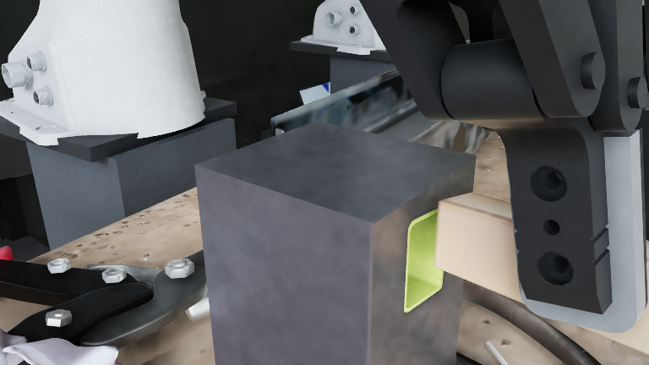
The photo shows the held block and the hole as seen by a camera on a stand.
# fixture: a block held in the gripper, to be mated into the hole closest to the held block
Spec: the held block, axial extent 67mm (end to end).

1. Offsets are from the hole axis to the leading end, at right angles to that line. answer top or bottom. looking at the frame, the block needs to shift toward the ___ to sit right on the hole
bottom

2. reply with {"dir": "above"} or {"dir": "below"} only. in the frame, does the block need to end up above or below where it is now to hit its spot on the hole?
{"dir": "below"}

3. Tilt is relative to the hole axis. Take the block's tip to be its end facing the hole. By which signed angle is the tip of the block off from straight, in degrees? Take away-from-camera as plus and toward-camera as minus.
+5°

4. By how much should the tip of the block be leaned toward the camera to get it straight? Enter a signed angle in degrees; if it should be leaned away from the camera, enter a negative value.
5°

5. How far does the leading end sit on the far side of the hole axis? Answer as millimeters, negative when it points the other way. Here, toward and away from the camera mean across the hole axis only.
-5.5

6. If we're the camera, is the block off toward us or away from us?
toward us
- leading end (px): [448, 228]
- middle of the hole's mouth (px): [426, 258]
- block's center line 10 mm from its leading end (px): [485, 241]
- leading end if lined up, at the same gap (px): [445, 265]
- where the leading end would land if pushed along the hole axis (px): [429, 222]
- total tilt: 6°
